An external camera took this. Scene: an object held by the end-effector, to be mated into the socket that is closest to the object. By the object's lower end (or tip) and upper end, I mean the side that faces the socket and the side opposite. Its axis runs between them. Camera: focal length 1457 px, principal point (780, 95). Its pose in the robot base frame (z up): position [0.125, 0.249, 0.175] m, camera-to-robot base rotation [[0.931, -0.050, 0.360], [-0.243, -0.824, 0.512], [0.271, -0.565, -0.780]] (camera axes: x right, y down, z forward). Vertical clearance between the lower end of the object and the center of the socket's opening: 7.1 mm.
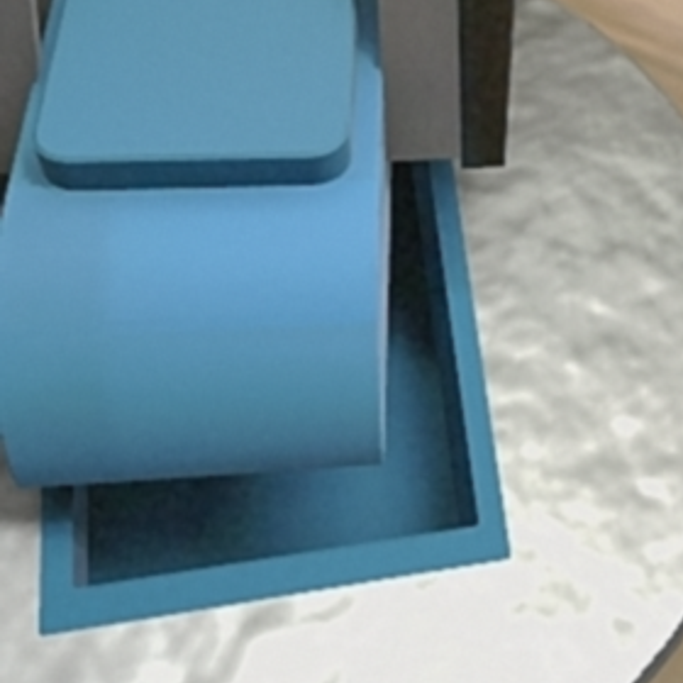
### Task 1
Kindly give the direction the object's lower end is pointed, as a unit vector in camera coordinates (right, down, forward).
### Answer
[-0.16, 0.66, 0.73]
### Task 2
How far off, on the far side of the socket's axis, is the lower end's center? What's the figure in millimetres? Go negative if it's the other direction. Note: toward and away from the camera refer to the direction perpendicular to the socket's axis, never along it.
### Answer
2
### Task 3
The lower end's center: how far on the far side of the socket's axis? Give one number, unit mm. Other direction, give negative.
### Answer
2
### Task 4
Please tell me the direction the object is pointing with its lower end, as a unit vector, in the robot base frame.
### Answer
[0.08, -0.13, -0.99]
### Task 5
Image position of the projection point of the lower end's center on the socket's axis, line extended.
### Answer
(268, 276)
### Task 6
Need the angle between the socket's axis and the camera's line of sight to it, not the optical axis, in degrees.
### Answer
27°
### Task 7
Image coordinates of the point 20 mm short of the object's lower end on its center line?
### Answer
(201, 136)
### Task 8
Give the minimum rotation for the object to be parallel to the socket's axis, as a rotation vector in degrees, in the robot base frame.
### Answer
[8, 5, 0]
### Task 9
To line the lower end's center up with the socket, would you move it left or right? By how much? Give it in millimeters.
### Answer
right, 4 mm
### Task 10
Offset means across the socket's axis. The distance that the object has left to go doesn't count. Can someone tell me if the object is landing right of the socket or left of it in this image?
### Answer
It's landing left of it.
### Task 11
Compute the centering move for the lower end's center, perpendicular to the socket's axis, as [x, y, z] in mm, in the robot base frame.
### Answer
[3.7, -2.0, 0.0]
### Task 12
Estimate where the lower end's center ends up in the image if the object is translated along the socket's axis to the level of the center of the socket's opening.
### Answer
(229, 294)
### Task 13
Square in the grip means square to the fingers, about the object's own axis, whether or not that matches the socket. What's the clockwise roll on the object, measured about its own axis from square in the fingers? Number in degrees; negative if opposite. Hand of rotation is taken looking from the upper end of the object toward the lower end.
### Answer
1
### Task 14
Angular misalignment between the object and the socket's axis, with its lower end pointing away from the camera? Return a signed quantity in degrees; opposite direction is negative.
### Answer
-8
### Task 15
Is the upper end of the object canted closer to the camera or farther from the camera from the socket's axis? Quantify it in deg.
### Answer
farther, 8°
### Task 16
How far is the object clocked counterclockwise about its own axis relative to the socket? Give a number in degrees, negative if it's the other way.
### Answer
-7
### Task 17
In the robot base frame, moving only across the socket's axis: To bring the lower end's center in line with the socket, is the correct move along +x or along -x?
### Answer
+x
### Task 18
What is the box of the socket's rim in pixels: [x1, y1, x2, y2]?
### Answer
[72, 92, 479, 588]
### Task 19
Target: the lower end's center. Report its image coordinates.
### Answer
(228, 262)
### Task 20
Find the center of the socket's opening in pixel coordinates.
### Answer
(268, 307)
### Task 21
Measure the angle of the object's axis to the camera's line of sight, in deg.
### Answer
36°
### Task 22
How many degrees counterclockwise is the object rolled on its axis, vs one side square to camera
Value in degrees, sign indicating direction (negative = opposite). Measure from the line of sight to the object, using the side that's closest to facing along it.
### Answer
-14
